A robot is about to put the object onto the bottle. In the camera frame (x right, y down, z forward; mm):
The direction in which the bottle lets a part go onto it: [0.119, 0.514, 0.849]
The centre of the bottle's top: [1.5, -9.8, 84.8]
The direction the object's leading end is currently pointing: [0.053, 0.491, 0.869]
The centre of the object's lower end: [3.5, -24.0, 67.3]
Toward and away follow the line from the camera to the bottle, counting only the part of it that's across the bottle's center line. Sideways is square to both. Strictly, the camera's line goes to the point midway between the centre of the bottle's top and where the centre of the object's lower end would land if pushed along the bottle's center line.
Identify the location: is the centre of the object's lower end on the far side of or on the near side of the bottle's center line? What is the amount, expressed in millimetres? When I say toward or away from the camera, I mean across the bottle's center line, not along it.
far side, 2.7 mm
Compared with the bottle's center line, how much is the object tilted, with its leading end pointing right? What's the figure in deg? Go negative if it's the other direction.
-4
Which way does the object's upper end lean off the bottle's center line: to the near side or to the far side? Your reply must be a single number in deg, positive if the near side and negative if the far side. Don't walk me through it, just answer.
2
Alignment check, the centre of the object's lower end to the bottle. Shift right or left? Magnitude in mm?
left, 4.9 mm
